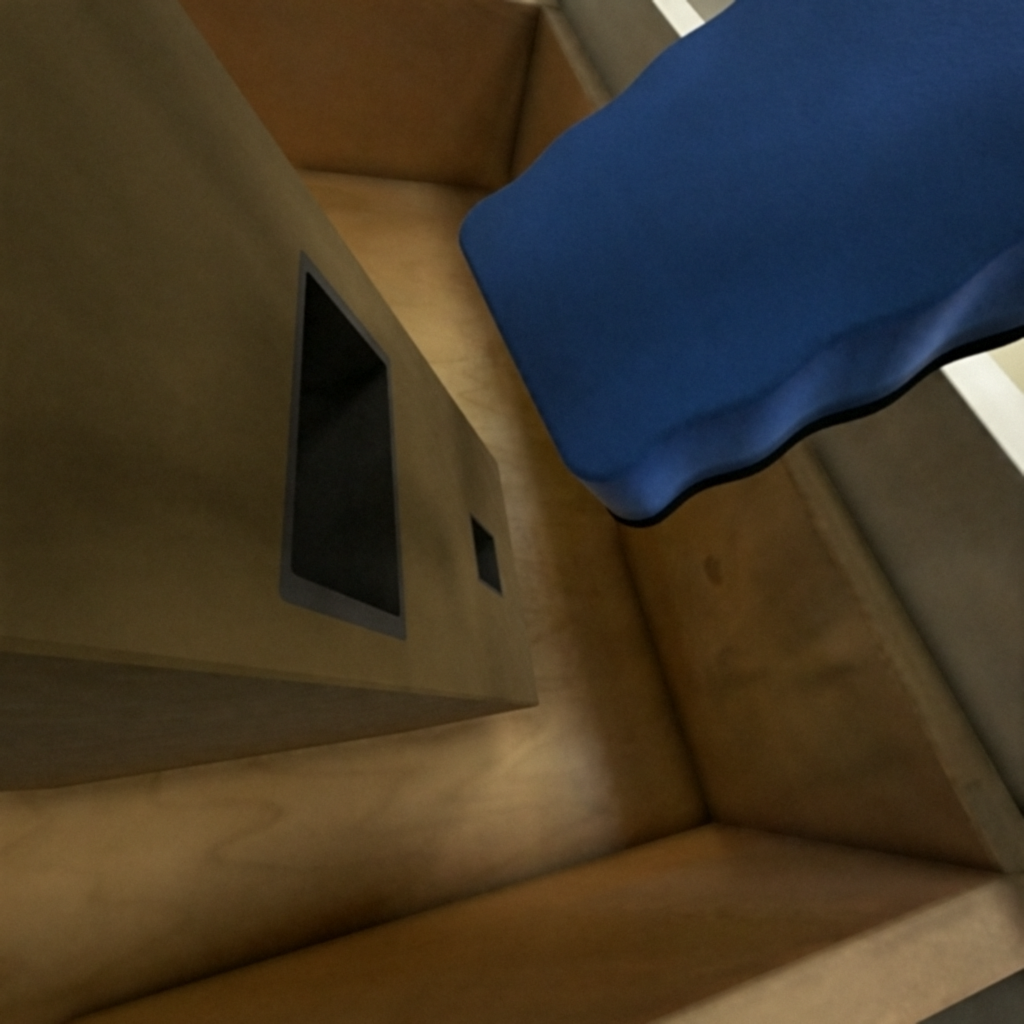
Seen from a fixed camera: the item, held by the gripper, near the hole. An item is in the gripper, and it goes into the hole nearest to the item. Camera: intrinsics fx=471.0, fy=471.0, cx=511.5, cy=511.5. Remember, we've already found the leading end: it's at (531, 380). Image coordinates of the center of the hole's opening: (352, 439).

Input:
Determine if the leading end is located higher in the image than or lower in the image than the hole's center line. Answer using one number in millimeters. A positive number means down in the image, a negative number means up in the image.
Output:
0.5

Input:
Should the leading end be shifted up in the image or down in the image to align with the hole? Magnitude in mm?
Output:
Up, 0.5 mm

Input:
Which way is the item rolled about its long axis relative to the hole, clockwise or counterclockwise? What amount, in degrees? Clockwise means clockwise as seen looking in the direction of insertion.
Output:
Counterclockwise, 4°

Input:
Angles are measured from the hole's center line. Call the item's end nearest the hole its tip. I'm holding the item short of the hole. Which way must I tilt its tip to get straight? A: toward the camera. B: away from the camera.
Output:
A

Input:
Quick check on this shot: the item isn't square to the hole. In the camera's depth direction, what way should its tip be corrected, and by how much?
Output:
Toward the camera, 2°

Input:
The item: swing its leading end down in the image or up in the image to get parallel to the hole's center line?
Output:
Up
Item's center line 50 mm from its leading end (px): (874, 155)
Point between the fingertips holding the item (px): (1011, 77)
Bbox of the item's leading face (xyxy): [447, 232, 616, 529]
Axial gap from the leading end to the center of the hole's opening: 31.3 mm
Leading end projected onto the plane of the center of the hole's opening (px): (354, 442)
